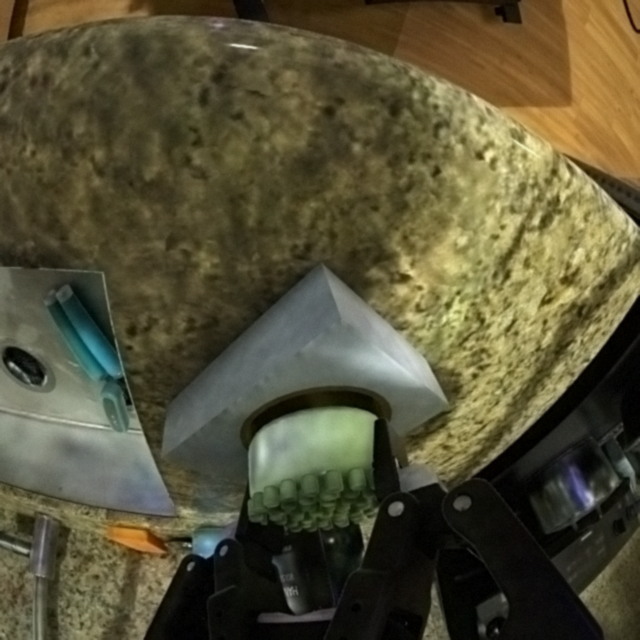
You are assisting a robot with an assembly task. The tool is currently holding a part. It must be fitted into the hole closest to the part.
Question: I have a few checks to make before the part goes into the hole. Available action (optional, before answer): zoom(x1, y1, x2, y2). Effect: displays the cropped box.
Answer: zoom(160, 280, 450, 570)
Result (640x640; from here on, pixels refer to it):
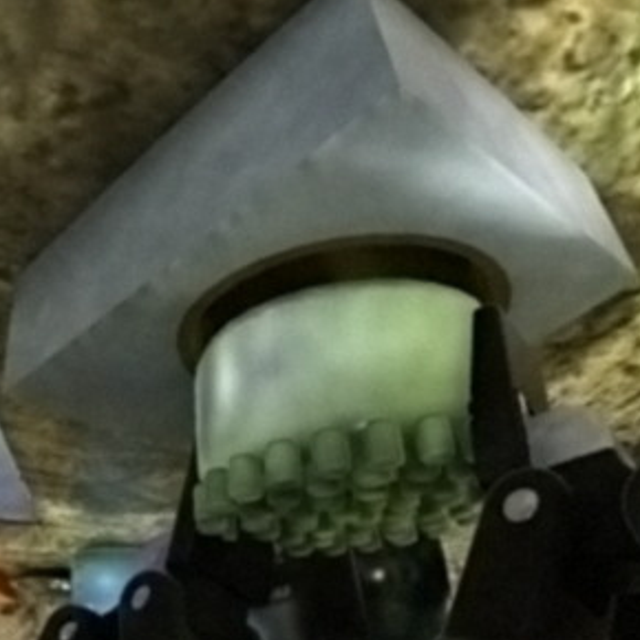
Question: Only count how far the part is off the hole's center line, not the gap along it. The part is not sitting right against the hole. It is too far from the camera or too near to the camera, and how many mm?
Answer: Too far from the camera, by 3 mm.
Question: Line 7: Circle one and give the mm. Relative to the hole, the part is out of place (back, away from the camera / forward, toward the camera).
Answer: Back, away from the camera, 3 mm
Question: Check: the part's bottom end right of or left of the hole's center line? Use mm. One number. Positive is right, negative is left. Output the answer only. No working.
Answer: 0
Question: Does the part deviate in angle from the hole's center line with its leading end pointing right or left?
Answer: Right
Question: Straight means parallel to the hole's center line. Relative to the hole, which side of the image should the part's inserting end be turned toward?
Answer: Left
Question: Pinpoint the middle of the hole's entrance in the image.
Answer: [348, 338]
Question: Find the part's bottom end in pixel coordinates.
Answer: [348, 354]
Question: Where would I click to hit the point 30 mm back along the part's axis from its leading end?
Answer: [372, 494]
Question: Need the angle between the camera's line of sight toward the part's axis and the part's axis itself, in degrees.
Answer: 62 degrees
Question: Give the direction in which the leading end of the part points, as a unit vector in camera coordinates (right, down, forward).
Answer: [-0.15, -0.64, 0.76]
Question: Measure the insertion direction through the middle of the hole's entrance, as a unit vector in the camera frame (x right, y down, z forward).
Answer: [-0.18, -0.64, 0.75]
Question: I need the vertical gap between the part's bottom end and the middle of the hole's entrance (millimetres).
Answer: 2 mm
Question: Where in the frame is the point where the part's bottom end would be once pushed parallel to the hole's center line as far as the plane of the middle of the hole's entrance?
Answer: [346, 344]
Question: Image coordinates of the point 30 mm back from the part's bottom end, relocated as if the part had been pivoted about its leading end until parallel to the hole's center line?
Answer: [377, 493]
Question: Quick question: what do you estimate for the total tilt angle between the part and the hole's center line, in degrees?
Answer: 2 degrees
